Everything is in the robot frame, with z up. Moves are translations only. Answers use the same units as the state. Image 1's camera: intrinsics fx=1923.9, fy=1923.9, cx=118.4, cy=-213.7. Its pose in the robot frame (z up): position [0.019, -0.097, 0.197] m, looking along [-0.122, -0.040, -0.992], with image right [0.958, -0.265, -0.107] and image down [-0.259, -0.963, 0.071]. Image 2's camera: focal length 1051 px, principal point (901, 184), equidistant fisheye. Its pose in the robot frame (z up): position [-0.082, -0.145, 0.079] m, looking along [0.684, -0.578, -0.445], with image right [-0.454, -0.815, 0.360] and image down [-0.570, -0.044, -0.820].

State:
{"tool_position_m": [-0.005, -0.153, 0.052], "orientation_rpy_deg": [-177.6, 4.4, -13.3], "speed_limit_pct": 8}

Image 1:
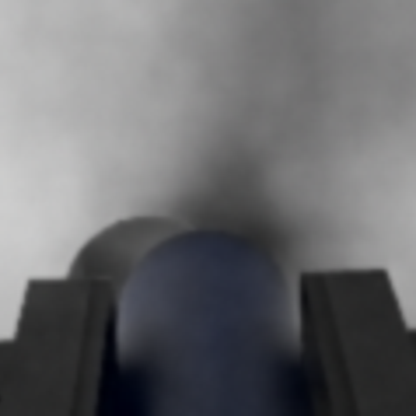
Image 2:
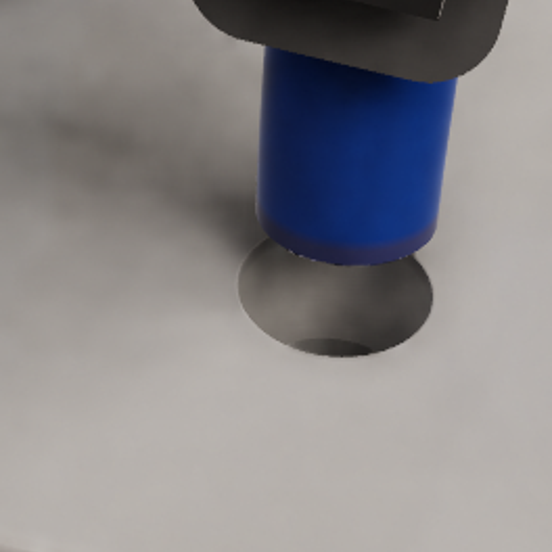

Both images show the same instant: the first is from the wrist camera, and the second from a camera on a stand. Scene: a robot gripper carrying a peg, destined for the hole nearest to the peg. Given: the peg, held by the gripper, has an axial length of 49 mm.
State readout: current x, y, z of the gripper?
[-0.005, -0.153, 0.052]

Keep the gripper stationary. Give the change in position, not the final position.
[0.000, 0.000, 0.000]
